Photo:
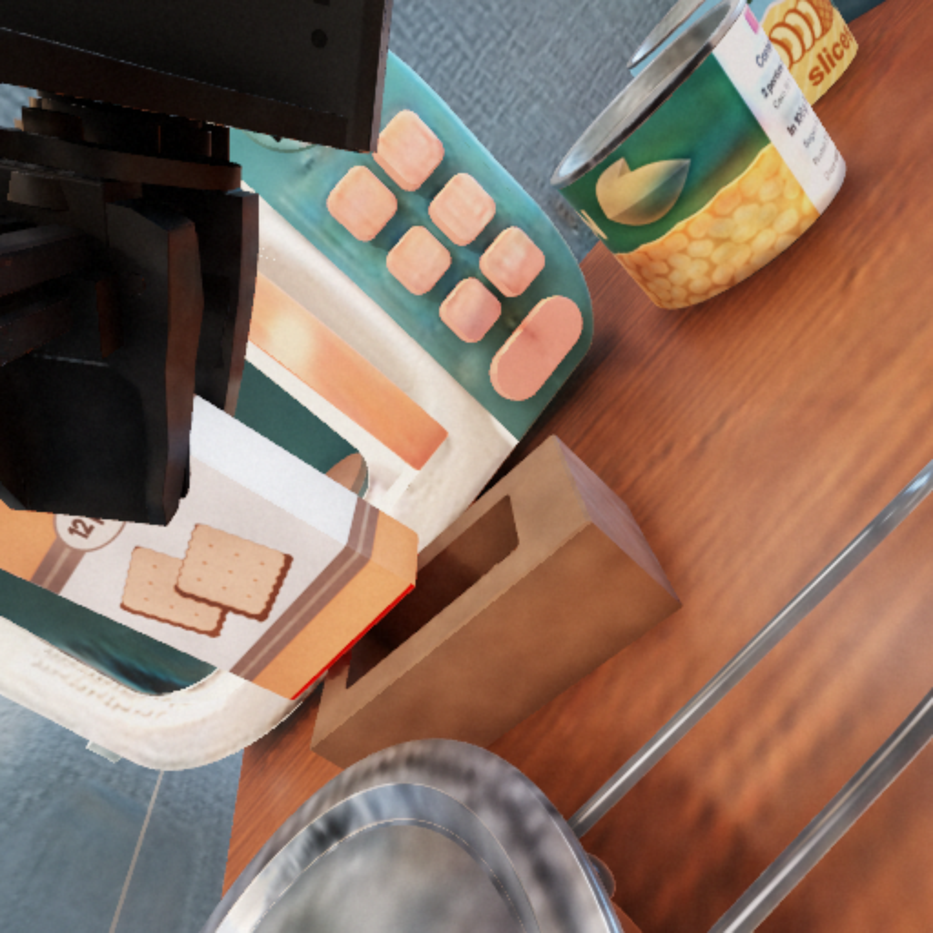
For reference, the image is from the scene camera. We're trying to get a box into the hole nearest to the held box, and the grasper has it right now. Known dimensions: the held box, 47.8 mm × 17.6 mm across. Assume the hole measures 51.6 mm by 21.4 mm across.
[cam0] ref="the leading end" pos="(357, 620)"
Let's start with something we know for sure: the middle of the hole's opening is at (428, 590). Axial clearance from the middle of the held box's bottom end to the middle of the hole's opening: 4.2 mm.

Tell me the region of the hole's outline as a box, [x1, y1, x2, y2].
[344, 492, 520, 692]
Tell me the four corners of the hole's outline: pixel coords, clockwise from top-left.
(357, 624), (508, 492), (520, 546), (344, 692)
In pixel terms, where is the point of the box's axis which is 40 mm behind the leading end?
(196, 534)
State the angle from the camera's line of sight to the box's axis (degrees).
70°
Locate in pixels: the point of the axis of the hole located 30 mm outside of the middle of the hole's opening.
(319, 508)
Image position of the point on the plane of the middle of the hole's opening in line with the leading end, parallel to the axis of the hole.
(370, 629)
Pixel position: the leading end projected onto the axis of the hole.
(413, 579)
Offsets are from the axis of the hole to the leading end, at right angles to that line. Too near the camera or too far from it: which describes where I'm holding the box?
Too far from it.
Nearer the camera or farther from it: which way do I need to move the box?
Nearer the camera.
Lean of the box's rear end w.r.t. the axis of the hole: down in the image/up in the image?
Down
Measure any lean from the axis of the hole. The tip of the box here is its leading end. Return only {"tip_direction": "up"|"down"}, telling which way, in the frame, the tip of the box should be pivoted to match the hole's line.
{"tip_direction": "down"}
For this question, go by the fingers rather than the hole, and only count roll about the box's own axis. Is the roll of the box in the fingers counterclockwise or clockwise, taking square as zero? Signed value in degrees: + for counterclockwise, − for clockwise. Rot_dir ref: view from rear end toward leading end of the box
-6
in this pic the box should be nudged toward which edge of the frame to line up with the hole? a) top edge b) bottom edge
a
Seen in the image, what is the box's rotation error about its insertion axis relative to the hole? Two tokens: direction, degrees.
clockwise 5
